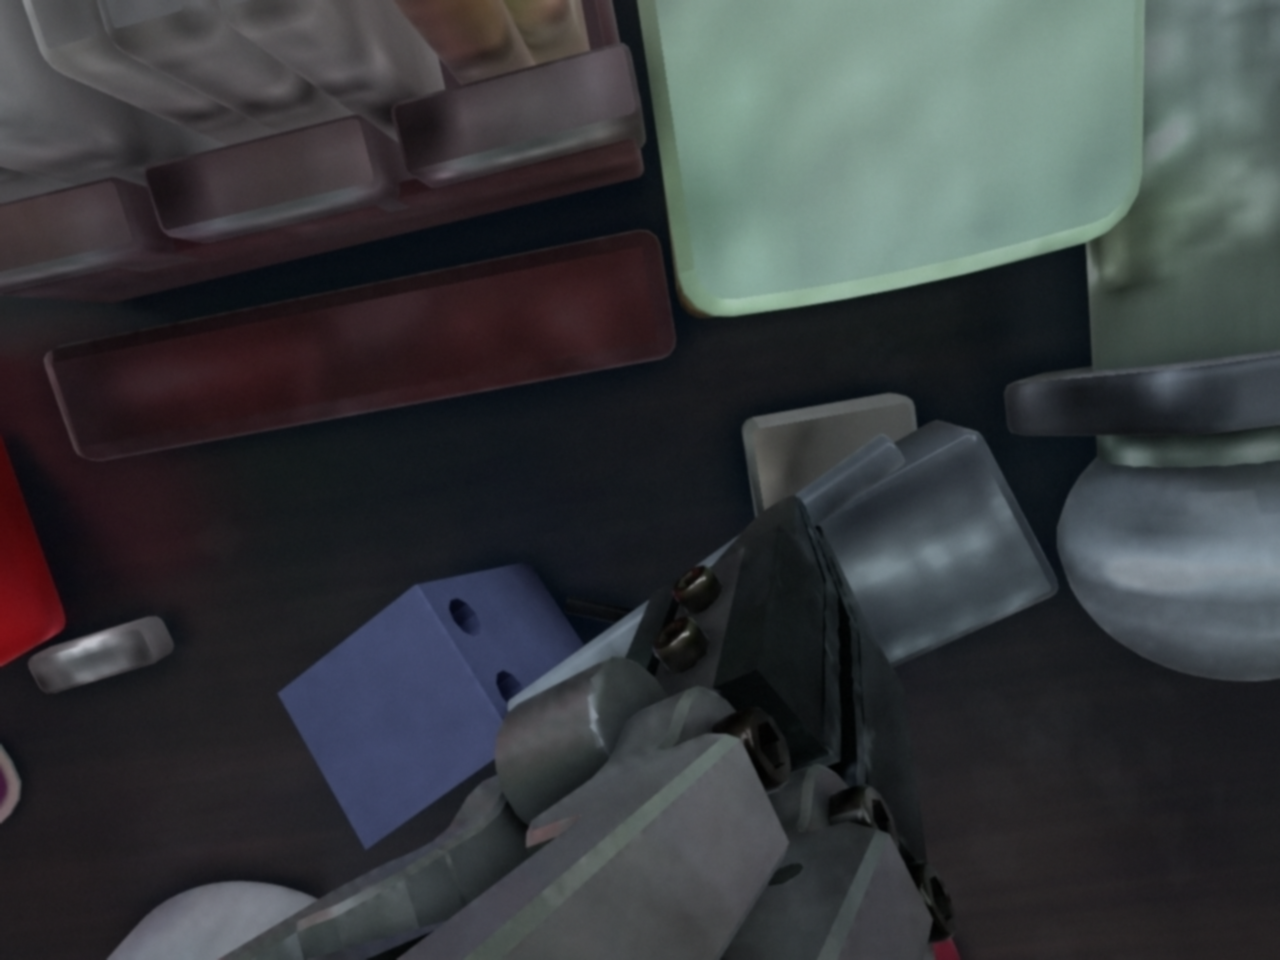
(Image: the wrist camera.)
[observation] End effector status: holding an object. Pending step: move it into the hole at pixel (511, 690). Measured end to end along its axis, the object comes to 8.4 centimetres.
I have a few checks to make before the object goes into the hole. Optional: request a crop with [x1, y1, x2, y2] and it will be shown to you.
[420, 620, 660, 860]
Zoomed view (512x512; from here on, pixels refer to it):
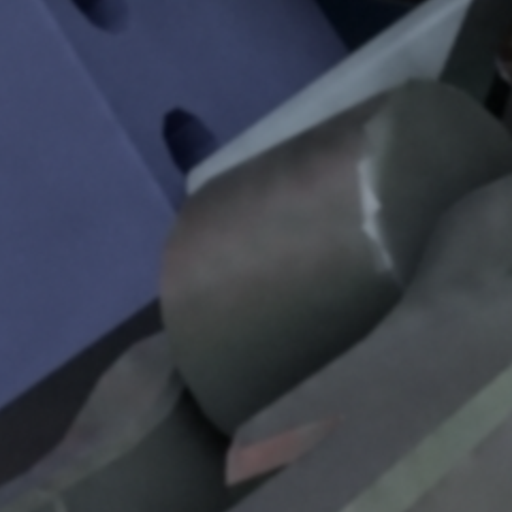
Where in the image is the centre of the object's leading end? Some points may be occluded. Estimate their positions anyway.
(208, 202)
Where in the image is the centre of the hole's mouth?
(196, 150)
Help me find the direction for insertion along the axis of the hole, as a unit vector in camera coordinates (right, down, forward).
[-0.78, 0.60, 0.17]
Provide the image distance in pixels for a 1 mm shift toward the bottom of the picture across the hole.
10.6
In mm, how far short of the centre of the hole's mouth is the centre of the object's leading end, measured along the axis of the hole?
2.3 mm
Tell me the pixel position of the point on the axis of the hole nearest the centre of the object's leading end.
(214, 137)
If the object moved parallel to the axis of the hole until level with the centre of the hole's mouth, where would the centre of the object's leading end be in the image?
(189, 216)
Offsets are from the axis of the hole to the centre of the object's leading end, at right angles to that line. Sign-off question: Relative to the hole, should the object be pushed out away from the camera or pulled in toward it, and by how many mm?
Out away from the camera, 7.3 mm
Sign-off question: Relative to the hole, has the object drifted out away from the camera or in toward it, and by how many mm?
In toward the camera, 7.3 mm
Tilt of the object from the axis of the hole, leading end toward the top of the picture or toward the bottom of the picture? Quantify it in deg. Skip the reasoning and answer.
0 deg
